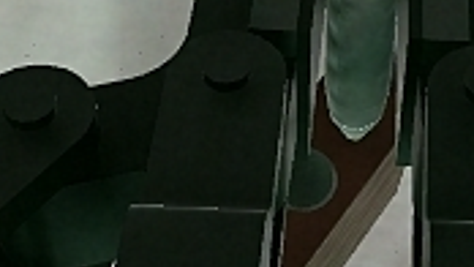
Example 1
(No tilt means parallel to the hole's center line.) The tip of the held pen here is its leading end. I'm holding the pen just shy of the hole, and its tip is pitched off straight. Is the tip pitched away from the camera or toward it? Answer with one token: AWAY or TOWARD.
AWAY
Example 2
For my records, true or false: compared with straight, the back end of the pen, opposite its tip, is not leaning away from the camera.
True
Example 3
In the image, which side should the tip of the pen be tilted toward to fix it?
Left
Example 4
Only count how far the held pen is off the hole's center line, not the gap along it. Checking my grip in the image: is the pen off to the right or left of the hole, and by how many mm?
Right, 7.2 mm
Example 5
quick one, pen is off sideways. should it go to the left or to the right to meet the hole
to the left
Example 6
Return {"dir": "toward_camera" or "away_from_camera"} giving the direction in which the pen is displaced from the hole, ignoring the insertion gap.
{"dir": "away_from_camera"}
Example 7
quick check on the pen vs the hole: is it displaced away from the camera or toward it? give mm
away from the camera, 1.3 mm
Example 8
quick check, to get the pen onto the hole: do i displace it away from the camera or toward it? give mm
toward the camera, 1.3 mm
